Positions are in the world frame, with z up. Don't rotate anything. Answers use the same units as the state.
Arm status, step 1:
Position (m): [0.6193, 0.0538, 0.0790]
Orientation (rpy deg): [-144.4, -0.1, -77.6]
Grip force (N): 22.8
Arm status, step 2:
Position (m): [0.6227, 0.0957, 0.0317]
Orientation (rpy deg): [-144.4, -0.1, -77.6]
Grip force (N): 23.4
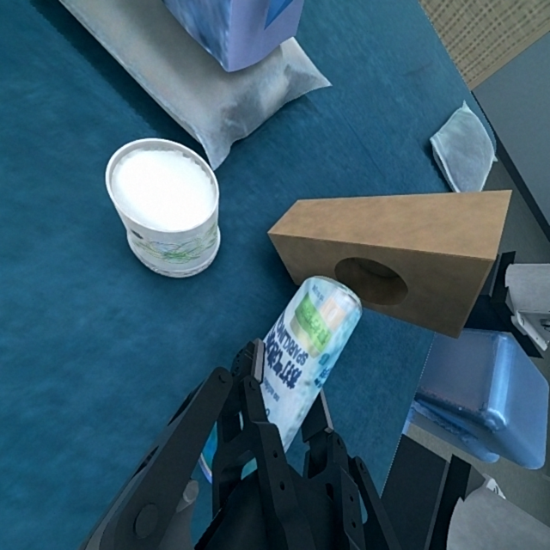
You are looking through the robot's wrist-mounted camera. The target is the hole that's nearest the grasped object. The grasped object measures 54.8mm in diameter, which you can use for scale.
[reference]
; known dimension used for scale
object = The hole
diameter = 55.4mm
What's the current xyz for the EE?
[0.6227, 0.0957, 0.0317]
